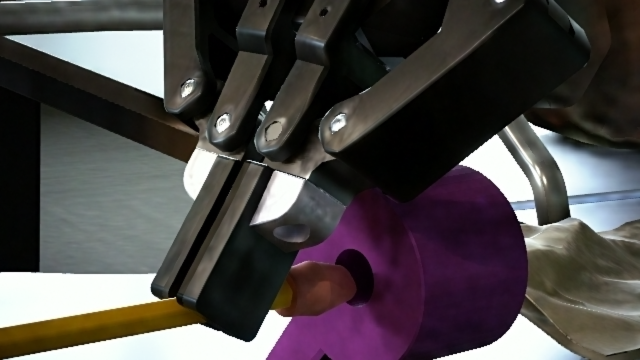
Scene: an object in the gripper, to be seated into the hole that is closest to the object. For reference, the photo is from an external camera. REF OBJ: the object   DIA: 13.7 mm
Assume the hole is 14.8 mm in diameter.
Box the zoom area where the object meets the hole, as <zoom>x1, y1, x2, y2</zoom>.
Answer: <zoom>260, 190, 410, 340</zoom>
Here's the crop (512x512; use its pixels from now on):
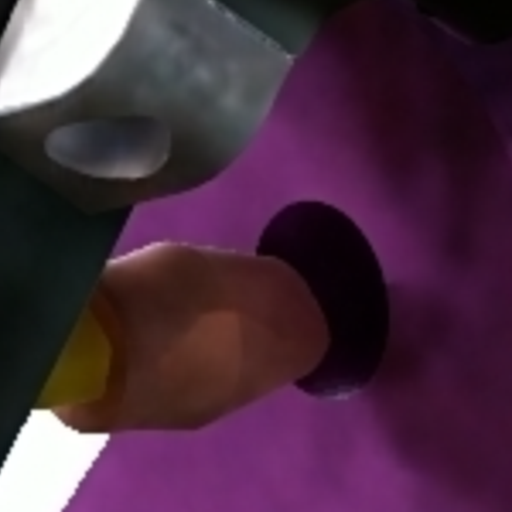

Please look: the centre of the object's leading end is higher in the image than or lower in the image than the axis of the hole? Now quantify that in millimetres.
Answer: lower, 0.8 mm

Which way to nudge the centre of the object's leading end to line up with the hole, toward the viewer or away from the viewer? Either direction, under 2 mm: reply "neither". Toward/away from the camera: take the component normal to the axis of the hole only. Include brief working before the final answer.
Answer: Leading end at (307, 313), hole at (319, 300)
Gap along the axis ≈ 2.7 mm
Pushed straight in, it lands at (334, 307)
Its miss has a component of 12.9 px toward the viewer
Scale that way ≈ 9.06 px/mm
Offset = 12.9 / 9.06 = 1.4 mm
=> neither

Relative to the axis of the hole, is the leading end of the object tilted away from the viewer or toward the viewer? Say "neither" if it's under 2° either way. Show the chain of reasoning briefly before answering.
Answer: If it were straight, the object would be seen about 49° from end-on
It's seen about 48° from end-on
Its tail end leans 49 - 48 = 1° toward the viewer, so its leading end points away from the viewer
=> neither
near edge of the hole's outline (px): (385, 286)
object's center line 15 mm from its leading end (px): (153, 340)
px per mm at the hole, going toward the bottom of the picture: 13.6
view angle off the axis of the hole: 48°
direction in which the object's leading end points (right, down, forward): [0.74, -0.10, 0.66]
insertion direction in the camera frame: [0.74, -0.12, 0.66]
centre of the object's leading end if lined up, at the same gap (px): (292, 305)
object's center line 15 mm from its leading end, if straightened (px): (153, 344)
